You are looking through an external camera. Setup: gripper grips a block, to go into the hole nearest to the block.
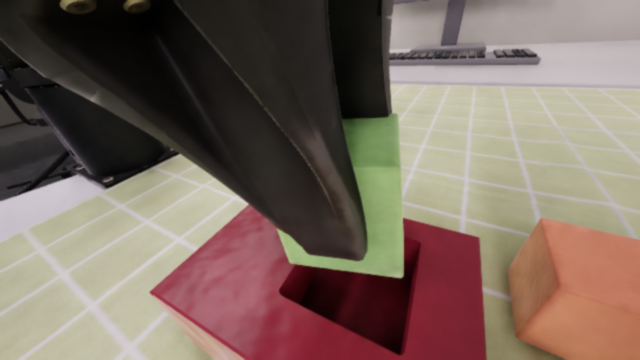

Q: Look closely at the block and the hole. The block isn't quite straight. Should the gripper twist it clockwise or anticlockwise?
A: clockwise

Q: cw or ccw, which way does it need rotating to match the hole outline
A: cw

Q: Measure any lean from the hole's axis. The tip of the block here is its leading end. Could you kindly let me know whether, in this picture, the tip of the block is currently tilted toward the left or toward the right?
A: The tip is tilted toward the right.

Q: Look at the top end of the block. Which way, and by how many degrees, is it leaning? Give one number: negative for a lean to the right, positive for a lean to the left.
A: +5°

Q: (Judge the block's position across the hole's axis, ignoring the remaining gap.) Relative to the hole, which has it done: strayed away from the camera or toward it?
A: away

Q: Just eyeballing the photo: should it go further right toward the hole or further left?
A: It should go further right.

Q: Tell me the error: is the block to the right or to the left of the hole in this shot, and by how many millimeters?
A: To the left, 2.0 millimeters
